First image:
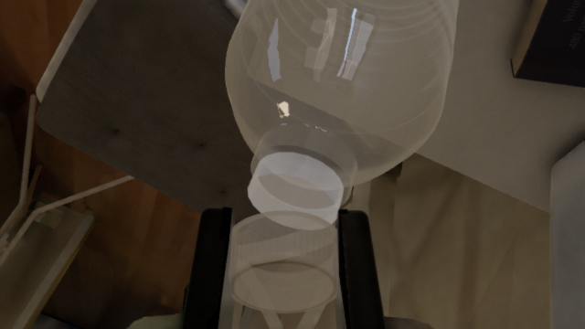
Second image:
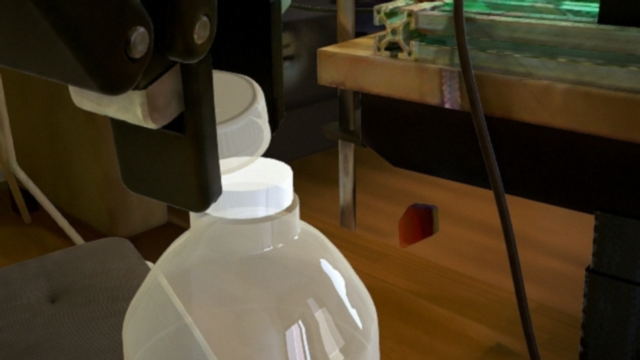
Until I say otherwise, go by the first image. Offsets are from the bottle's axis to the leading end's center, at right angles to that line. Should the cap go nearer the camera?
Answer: Yes

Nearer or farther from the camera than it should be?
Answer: farther

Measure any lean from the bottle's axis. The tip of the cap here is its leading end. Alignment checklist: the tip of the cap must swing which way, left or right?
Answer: right

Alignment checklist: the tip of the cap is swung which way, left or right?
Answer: left

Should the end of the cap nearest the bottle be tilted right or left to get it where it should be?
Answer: right

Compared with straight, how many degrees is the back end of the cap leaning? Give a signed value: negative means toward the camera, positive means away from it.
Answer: -7°

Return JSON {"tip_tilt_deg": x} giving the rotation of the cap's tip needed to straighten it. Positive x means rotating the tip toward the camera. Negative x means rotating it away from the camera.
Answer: {"tip_tilt_deg": 7}
